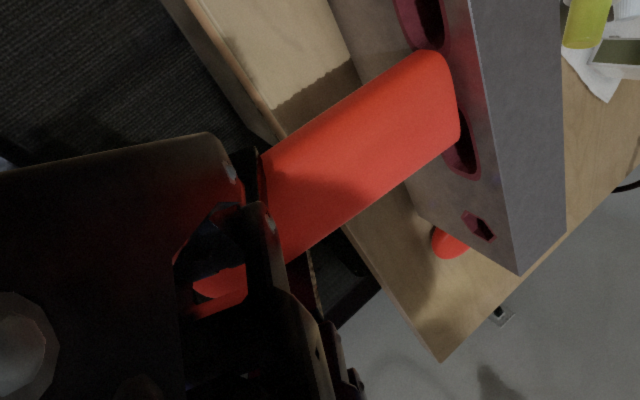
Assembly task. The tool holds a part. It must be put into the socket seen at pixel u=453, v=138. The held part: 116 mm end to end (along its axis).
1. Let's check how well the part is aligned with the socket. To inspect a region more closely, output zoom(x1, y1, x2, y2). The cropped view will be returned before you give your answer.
zoom(200, 0, 580, 380)
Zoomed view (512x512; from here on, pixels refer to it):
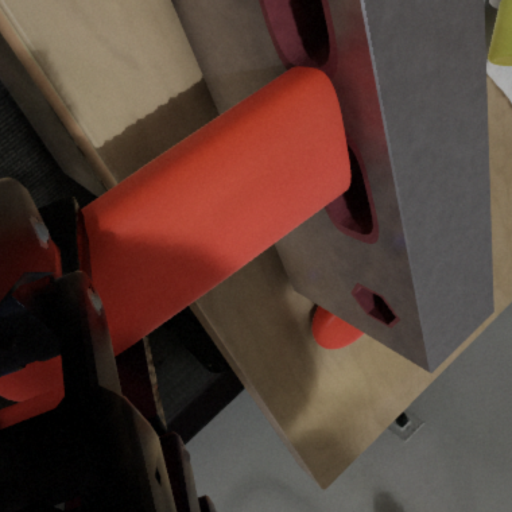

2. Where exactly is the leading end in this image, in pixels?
[320, 132]

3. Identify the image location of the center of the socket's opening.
[341, 186]

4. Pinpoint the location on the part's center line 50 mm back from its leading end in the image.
[184, 226]

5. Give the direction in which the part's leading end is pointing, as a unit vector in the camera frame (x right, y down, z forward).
[0.81, -0.57, 0.16]

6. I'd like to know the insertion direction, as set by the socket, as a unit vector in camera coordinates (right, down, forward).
[0.76, -0.63, 0.15]

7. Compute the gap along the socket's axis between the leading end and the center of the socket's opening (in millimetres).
4.4 mm

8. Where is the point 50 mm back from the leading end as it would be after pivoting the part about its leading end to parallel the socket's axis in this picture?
[192, 238]

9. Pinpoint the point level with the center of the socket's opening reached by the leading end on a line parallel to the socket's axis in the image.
[331, 123]

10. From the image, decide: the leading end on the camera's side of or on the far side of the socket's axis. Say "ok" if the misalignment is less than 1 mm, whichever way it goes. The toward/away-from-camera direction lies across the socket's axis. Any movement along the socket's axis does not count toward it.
camera's side

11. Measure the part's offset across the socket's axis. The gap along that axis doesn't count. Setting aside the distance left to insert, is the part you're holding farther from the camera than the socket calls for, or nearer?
Nearer

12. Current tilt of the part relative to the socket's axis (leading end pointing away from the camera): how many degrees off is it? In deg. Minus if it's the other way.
1

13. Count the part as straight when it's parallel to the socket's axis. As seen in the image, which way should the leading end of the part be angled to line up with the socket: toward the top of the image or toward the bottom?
top
